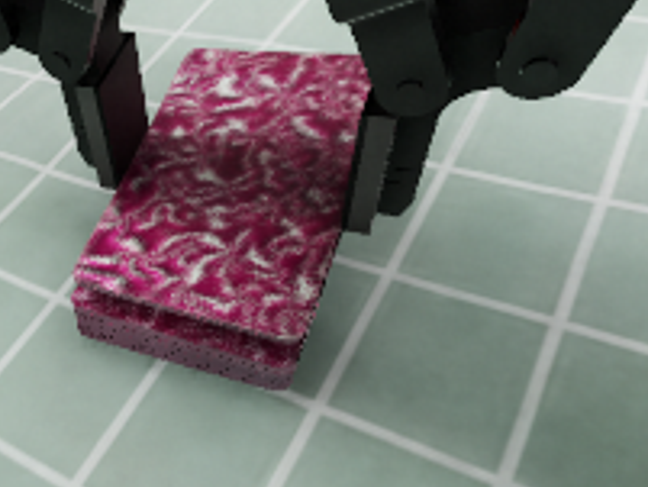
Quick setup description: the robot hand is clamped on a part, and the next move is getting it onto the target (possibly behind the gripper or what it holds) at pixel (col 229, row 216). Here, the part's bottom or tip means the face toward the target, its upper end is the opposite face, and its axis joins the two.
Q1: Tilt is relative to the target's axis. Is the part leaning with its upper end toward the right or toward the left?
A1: Its upper end is leaning toward the left.

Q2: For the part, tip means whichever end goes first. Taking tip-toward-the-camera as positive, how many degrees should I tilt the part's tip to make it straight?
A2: 9 degrees

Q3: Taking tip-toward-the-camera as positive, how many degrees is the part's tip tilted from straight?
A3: -9 degrees

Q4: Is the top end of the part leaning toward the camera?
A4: Yes

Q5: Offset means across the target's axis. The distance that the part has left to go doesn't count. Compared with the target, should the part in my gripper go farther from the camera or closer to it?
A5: It should go closer to the camera.

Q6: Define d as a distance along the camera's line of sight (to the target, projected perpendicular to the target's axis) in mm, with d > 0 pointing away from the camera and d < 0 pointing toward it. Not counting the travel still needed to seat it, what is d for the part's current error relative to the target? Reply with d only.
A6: 3
